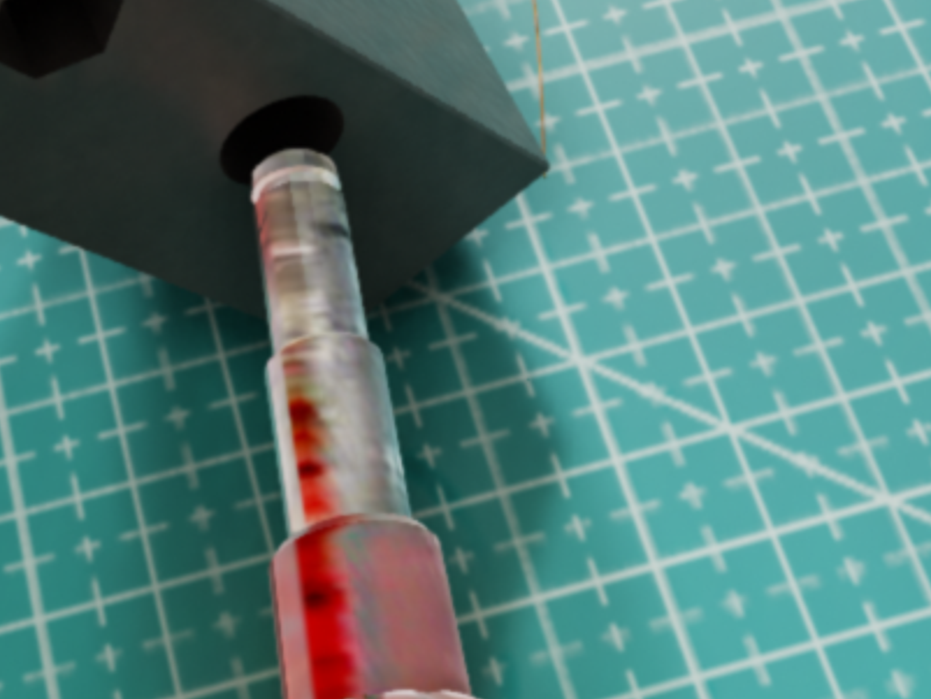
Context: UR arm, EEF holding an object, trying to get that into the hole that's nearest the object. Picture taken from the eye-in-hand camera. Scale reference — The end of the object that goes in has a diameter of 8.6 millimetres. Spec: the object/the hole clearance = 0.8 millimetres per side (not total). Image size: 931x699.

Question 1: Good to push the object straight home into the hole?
No. Swing the object's tail end 13° right, pivoting on its leading end. Shift the object 1.9 mm to the near side. Then guide it straight in.
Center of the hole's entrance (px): [282, 141]
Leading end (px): [292, 168]
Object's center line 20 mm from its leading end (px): [328, 394]
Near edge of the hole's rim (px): [265, 105]
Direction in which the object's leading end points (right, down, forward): [-0.14, -0.81, 0.57]
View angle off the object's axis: 55°
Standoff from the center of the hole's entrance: 1.3 mm
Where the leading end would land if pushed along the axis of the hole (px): [286, 155]
